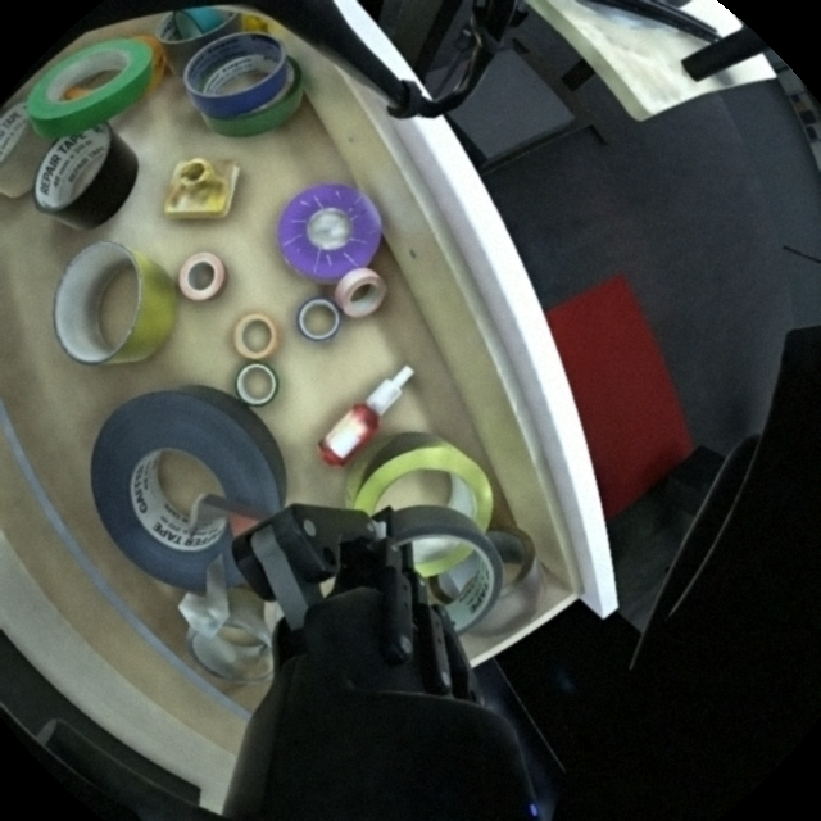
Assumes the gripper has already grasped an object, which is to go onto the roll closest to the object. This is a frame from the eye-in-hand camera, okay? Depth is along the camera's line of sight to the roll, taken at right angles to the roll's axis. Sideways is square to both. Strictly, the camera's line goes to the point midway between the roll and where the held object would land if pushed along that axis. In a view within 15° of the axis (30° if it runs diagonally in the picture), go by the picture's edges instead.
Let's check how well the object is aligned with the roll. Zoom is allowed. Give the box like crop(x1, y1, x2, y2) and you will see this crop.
crop(220, 330, 580, 690)
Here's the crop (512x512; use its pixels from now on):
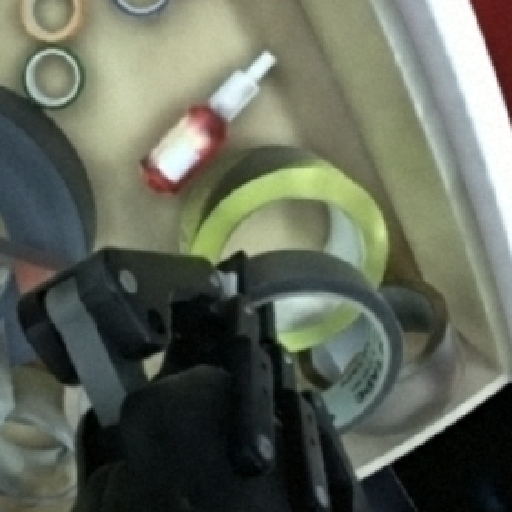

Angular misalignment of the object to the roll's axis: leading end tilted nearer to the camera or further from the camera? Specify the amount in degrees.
Further, 3°

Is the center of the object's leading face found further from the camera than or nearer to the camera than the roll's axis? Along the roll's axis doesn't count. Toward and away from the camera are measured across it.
Further

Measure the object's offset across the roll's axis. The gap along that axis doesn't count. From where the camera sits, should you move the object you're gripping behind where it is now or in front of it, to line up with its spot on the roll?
In front

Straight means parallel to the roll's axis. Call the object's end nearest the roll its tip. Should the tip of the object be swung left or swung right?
It should be swung left.

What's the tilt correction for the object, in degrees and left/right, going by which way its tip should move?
4° left

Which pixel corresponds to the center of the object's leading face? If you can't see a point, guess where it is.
(285,342)

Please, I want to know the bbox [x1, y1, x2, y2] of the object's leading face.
[179, 249, 384, 417]

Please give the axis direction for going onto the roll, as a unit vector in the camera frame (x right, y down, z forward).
[-0.23, -0.17, 0.96]

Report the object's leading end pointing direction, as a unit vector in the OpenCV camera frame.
[-0.15, -0.15, 0.98]

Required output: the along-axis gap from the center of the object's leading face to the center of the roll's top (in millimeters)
44 mm

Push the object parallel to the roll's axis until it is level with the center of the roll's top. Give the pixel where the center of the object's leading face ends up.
(263,295)

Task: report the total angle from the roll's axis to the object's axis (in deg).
5°
